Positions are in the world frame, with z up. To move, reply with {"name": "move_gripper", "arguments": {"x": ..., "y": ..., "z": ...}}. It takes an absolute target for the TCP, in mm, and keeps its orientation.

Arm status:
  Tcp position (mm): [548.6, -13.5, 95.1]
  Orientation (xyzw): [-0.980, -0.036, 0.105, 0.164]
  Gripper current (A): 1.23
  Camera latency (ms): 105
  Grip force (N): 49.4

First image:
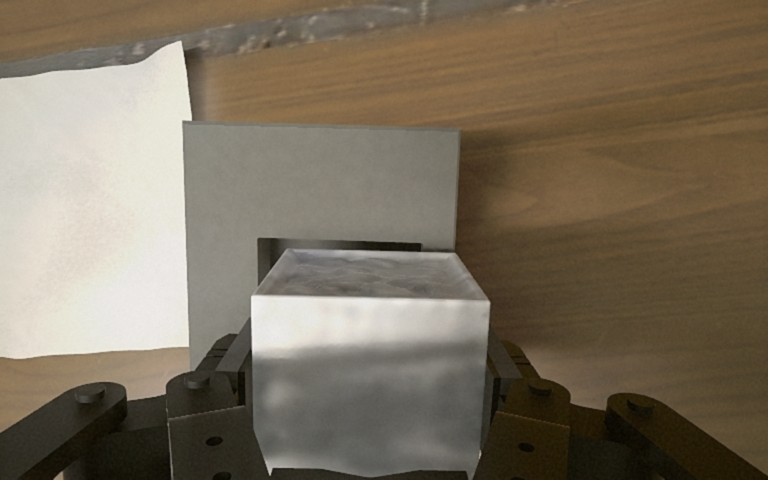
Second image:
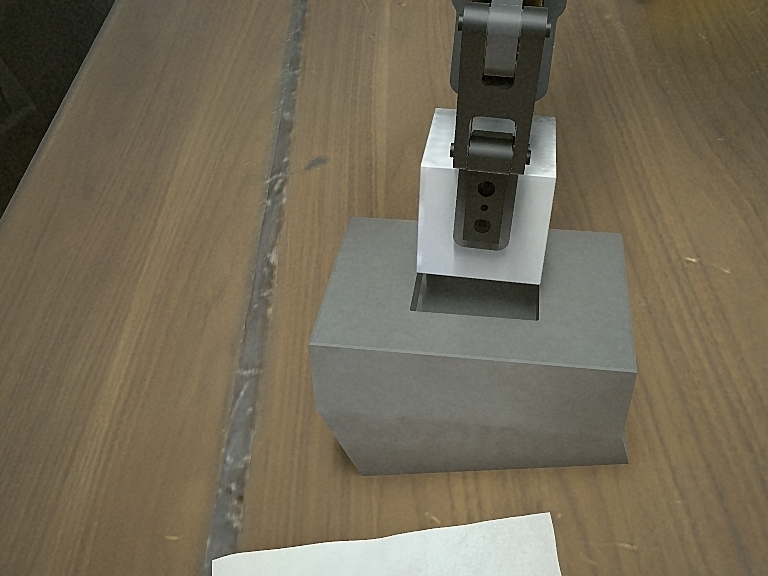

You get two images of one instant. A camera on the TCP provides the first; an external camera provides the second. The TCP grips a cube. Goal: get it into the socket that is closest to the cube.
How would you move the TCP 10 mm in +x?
{"name": "move_gripper", "arguments": {"x": 558.6, "y": -13.5, "z": 95.1}}
